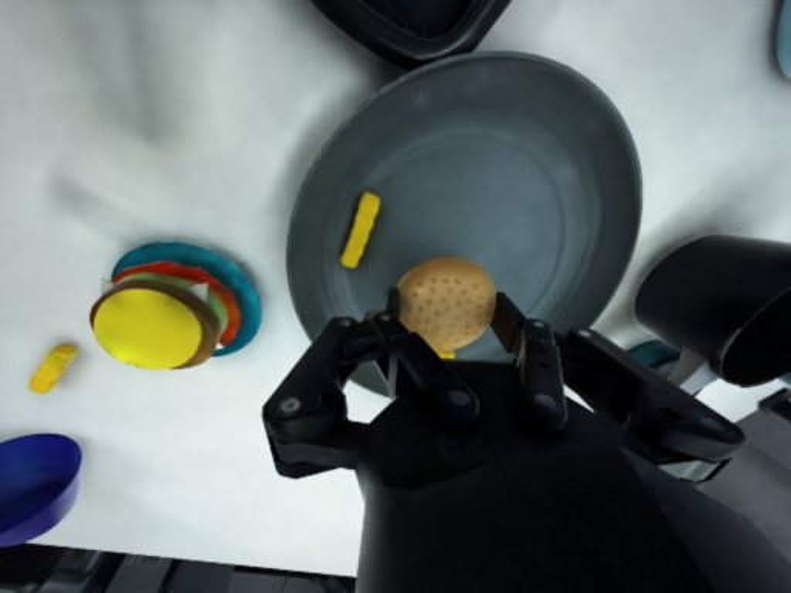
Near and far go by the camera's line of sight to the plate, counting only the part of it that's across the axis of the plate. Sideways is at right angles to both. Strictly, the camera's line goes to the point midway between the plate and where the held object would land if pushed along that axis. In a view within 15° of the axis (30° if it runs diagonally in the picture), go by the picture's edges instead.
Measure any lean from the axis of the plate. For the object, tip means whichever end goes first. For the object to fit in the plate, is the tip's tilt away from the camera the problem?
Yes
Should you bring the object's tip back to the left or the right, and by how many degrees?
The left, 5°
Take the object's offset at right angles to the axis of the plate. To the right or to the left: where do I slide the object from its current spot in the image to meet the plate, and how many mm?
To the right, 23.5 mm
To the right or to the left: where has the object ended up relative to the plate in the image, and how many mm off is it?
To the left, 23.5 mm
